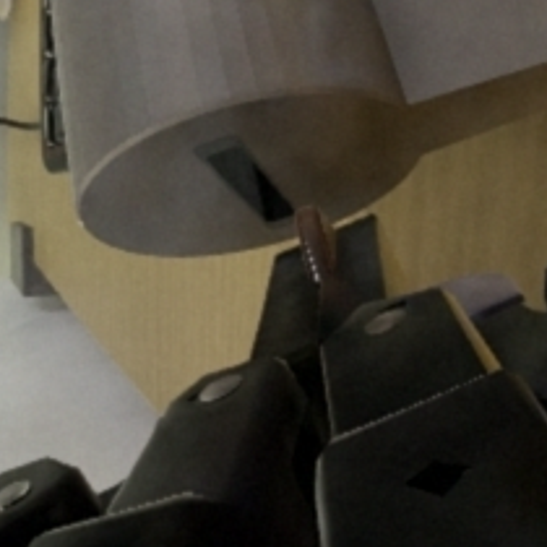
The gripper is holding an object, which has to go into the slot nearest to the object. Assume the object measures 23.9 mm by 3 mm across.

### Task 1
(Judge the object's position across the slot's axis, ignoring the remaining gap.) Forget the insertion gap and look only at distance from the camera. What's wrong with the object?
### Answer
Too far from the camera.
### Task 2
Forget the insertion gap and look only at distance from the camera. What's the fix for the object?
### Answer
Move it toward the camera.
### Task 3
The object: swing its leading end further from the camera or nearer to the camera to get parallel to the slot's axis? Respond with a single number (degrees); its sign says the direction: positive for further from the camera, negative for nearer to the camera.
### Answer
-1
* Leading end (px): (322, 228)
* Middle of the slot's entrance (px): (255, 188)
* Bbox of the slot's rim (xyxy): [203, 144, 297, 223]
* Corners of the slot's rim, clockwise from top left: (203, 157), (239, 144), (297, 213), (267, 223)
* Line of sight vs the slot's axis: 67°
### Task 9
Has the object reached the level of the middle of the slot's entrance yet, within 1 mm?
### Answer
No
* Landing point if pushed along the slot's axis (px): (310, 183)
